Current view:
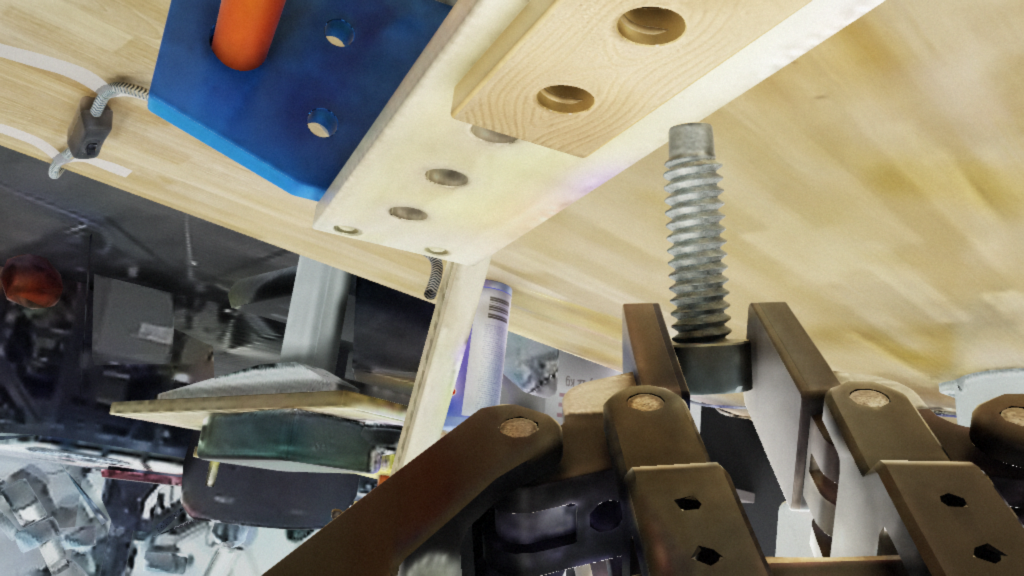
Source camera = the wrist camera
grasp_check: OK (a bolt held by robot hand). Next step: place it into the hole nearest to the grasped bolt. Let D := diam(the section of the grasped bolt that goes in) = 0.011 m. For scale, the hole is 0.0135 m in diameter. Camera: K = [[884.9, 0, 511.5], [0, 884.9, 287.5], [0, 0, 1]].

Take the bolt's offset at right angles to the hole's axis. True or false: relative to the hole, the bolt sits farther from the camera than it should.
True
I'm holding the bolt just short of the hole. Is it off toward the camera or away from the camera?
It's off away from the camera.
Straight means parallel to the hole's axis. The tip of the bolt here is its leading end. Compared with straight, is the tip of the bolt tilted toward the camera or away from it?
The tip is tilted 16.2° toward the camera.
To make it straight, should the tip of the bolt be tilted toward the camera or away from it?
The tip should be tilted 16.2° away from the camera.
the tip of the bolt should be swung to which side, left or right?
right
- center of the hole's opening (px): (651, 27)
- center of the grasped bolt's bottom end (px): (690, 125)
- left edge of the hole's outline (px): (616, 26)
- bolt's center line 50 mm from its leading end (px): (704, 385)
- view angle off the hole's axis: 56.8 deg
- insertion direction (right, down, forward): [0.11, -0.95, 0.28]
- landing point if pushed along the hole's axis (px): (695, 31)
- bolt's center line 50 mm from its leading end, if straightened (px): (675, 380)
